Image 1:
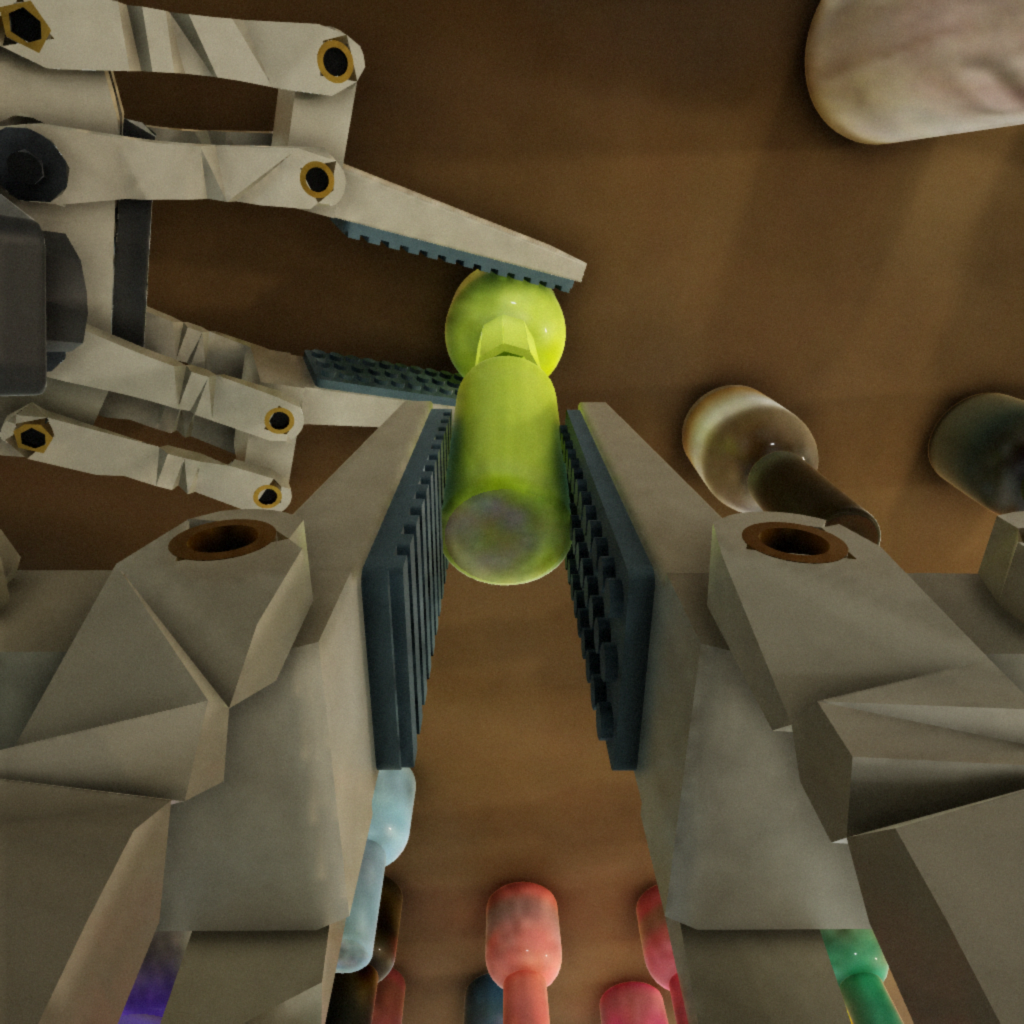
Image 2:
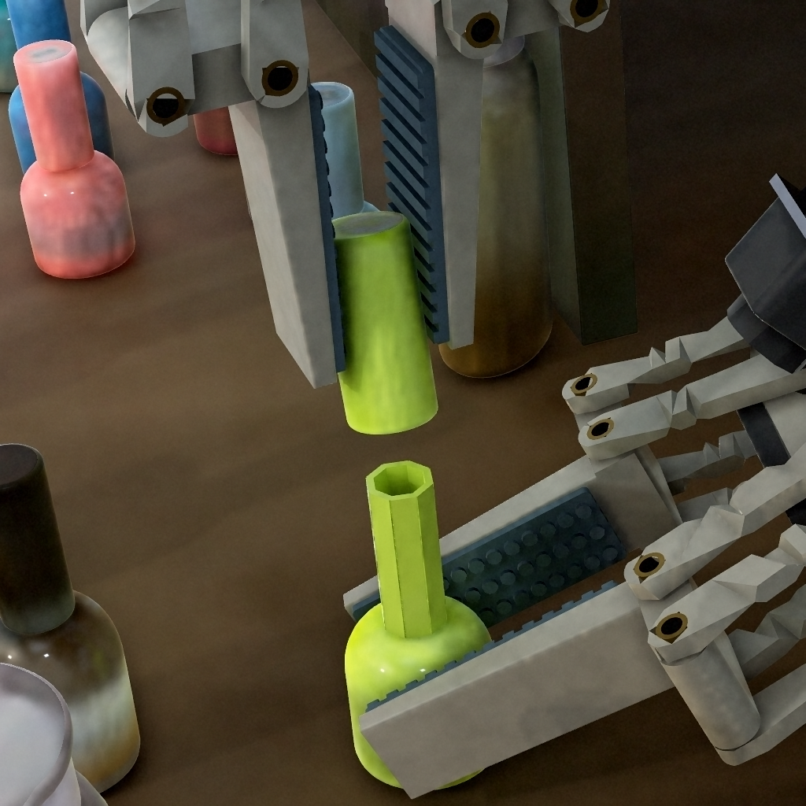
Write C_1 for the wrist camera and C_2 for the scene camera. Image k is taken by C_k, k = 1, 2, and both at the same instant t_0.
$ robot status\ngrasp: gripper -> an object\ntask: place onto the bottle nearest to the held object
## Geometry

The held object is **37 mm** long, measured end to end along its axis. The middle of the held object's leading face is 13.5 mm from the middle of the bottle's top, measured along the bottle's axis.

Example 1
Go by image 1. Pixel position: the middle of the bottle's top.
(507, 377)
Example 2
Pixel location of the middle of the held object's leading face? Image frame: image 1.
(506, 400)
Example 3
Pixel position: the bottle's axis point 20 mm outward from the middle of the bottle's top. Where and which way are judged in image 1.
(509, 407)
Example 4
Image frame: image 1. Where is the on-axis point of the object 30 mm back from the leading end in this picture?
(505, 506)
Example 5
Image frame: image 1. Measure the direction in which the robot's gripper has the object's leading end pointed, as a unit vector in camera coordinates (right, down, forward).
[0.00, -0.61, 0.80]
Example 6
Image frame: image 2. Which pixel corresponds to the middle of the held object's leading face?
(393, 417)
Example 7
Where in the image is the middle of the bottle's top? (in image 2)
(399, 480)
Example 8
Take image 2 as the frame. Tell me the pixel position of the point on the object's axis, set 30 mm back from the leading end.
(366, 260)
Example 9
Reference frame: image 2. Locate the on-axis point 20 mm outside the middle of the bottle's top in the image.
(389, 389)
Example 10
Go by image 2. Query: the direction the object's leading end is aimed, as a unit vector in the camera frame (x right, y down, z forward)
[0.16, 0.92, 0.36]
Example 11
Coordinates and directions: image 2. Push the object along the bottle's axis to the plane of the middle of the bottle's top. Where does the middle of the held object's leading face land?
(400, 478)
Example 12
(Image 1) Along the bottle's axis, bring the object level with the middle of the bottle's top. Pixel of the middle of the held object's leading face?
(505, 380)
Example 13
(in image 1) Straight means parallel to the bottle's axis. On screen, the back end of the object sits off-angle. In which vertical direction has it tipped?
Down
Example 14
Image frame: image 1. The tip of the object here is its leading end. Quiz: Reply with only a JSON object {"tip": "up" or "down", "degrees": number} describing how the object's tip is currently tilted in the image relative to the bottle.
{"tip": "up", "degrees": 12.5}
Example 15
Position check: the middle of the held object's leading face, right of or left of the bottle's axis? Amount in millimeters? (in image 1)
left, 0.4 mm
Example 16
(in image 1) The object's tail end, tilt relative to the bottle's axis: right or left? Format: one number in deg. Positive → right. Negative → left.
-1.1
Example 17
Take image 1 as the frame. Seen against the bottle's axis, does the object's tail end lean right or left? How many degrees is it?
left, 1.1 degrees
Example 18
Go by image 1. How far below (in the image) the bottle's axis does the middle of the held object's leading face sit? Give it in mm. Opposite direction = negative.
+0.5
